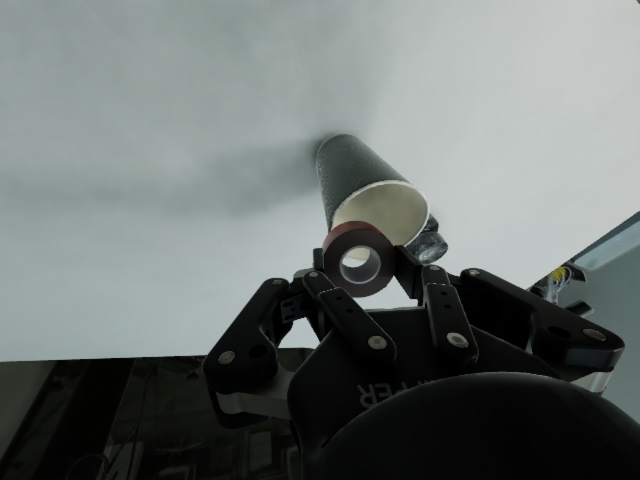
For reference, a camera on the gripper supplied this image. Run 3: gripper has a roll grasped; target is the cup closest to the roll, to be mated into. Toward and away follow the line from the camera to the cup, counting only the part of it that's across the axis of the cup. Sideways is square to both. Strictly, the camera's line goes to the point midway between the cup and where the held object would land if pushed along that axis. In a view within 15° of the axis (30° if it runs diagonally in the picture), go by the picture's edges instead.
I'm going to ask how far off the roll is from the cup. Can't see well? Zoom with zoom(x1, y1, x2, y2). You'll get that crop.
zoom(240, 60, 530, 350)
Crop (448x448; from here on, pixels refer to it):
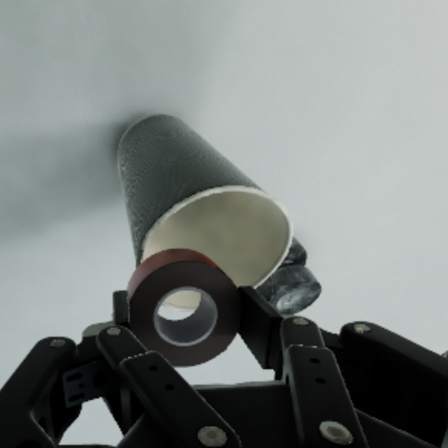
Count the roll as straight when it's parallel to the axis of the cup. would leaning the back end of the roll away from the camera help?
yes
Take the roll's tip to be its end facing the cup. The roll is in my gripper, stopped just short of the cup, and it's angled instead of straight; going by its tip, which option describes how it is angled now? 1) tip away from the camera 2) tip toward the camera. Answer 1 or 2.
1
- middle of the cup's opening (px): (214, 257)
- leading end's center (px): (176, 297)
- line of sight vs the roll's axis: 23°
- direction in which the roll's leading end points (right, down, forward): [-0.03, -0.30, 0.95]
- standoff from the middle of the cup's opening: 18.0 mm
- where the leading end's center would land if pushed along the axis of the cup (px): (167, 274)
